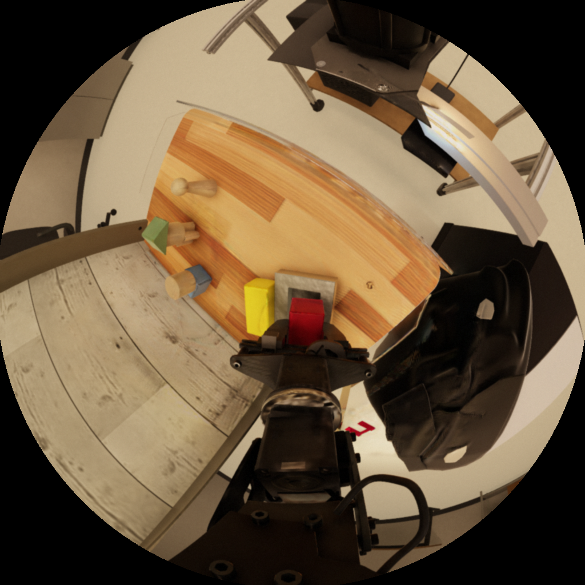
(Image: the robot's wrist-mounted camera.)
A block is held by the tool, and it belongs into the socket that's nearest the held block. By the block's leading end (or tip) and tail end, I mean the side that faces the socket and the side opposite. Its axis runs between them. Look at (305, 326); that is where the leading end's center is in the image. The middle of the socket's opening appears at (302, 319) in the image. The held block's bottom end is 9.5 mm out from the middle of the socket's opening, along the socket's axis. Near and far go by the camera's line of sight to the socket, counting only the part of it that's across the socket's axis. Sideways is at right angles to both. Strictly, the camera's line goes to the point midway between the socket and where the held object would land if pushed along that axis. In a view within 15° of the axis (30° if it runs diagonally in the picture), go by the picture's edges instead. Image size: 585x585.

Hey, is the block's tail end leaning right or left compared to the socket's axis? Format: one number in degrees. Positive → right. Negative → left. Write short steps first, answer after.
Leading end at (305, 326)
20 mm back along its center line: (304, 337)
If it were straight, that would be at (298, 336)
The difference has a component of 5.4 px right
At about 1.08 px/mm, that's 5.4 / 1.08 = 5.0 mm
Its tail end leans asin(5.0 / 20) = 14° that way, so its leading end points left
=> 14

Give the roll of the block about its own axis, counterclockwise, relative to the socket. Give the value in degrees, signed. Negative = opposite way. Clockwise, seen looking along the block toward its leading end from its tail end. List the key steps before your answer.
Across its leading end, its midline runs from (290, 324) to (319, 327)
Matched to the socket, that would run from (290, 324) to (319, 327)
So it's rolled about 0°
=> 0
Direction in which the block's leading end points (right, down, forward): [0.08, -0.37, 0.93]
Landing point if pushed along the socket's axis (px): (307, 321)
